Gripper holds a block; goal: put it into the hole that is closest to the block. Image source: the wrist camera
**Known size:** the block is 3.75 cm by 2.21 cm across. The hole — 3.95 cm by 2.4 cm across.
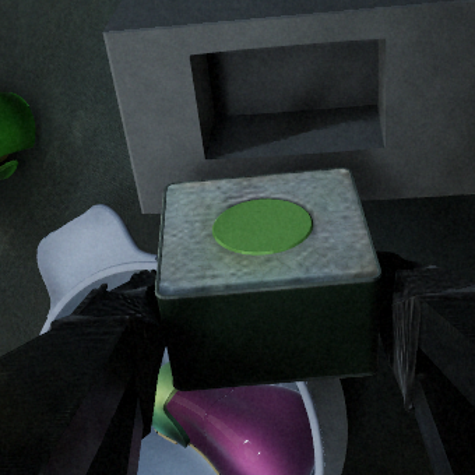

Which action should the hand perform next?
Tilt the block's rear end 6° left, pivoting on its leading end. Move the block 4.4 mm right and 18.8 mm towards the camera. Then guide it straight in.

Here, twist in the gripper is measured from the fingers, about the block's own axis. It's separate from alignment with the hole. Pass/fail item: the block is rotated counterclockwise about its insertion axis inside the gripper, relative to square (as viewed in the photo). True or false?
True

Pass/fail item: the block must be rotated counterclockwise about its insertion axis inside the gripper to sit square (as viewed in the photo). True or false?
False

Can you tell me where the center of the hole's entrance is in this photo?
(290, 102)

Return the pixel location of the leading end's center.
(260, 220)

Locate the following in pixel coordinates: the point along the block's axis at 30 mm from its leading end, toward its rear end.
(269, 309)

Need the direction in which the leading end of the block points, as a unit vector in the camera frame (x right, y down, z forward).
[-0.04, -0.63, 0.78]

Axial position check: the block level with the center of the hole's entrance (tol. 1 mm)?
no

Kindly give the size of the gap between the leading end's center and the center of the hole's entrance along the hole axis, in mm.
16.8 mm

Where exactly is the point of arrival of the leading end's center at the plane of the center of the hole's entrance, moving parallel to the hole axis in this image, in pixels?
(264, 180)

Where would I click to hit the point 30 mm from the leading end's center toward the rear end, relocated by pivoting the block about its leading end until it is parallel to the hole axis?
(252, 308)
